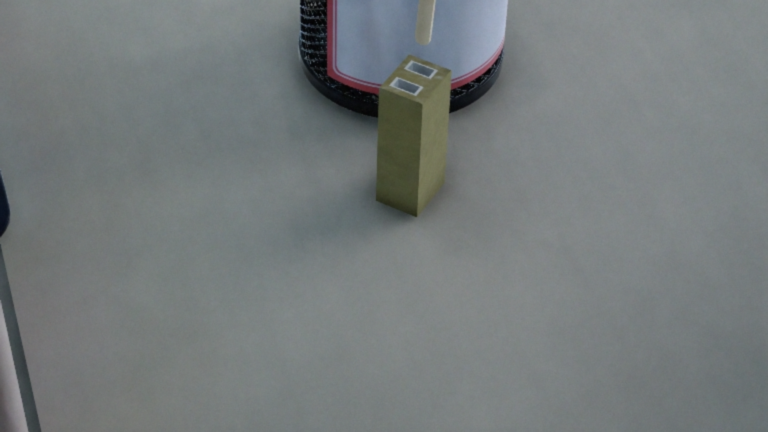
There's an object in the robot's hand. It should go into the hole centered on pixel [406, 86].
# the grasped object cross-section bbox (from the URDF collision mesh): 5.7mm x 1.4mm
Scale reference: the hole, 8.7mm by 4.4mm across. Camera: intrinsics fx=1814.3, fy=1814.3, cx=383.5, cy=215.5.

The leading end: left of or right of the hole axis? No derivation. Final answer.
Right
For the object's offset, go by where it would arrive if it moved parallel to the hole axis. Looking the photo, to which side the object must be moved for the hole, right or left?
Left
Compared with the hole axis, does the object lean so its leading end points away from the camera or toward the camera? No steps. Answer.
Toward
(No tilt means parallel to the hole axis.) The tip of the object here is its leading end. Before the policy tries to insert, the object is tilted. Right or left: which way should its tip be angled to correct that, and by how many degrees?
Right, 3.4 degrees
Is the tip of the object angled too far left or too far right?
Too far left
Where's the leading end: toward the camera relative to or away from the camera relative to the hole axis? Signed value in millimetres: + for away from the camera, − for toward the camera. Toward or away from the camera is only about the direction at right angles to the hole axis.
13.0
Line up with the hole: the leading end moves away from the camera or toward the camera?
Toward
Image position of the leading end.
[422, 44]
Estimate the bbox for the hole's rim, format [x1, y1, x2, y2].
[392, 78, 420, 93]
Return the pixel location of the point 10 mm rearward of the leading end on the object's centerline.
[424, 20]
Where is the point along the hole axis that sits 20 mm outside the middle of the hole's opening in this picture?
[408, 41]
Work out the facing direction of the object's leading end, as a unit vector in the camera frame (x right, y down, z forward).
[-0.09, 0.79, 0.61]
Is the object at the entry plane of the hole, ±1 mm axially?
No
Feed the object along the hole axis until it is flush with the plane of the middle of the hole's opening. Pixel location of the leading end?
[421, 63]
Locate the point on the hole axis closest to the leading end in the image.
[407, 67]
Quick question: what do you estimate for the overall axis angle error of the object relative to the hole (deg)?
7.5°
